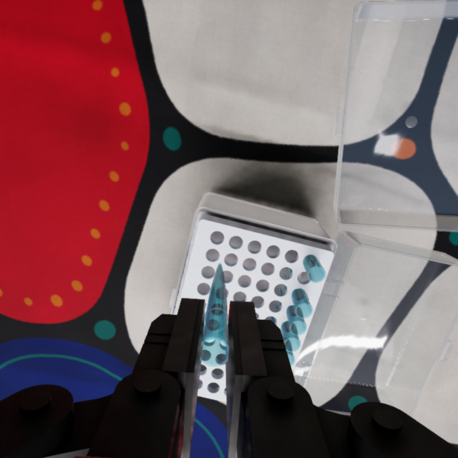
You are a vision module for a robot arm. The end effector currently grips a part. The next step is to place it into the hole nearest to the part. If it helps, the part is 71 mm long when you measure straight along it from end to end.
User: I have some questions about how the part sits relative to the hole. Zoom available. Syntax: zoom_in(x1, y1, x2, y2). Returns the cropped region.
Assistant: zoom_in(170, 200, 280, 310)
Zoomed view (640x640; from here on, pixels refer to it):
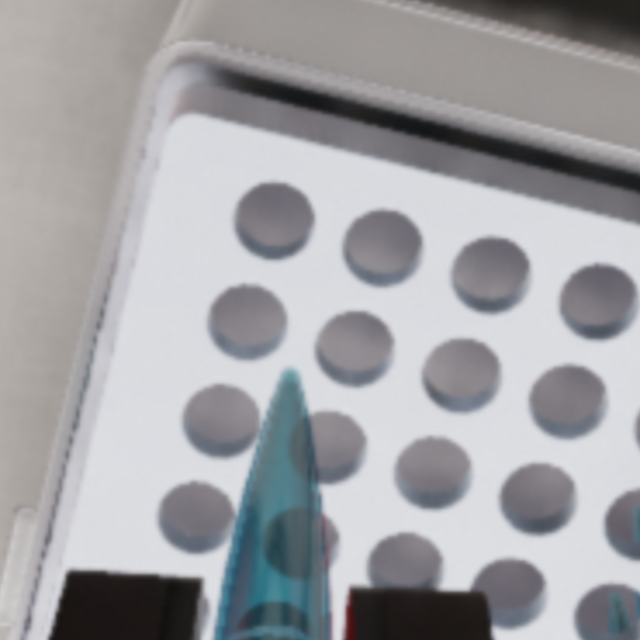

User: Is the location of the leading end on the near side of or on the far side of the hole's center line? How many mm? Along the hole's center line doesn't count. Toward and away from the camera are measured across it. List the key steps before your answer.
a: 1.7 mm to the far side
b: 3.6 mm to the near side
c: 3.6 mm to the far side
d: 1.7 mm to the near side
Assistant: Leading end at [290, 376], hole at [274, 220]
Gap along the axis ≈ 42.4 mm
Pushed straight in, it lands at [308, 207]
Its miss has a component of 17.6 px to the near side
Scale that way ≈ 10.14 px/mm
Offset = 17.6 / 10.14 = 1.7 mm
So: d

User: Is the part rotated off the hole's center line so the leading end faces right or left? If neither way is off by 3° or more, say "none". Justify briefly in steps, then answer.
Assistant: Leading end at [290, 376]
30 mm back along its center line: [279, 533]
If it were straight, that would be at [271, 551]
The difference has a component of 6.0 px right
At about 15.61 px/mm, that's 6.0 / 15.61 = 0.4 mm
Its back end leans asin(0.4 / 30) = 1° that way, so its leading end points left
So: none

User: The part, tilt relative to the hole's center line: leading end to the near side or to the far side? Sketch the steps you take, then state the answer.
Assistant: If it were straight, the part would be seen about 22° from end-on
It's seen about 20° from end-on
Its back end leans 22 - 20 = 2° to the near side, so its leading end points to the far side
So: Far side

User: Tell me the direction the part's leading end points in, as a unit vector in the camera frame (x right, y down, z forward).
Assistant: [0.00, -0.25, 0.97]
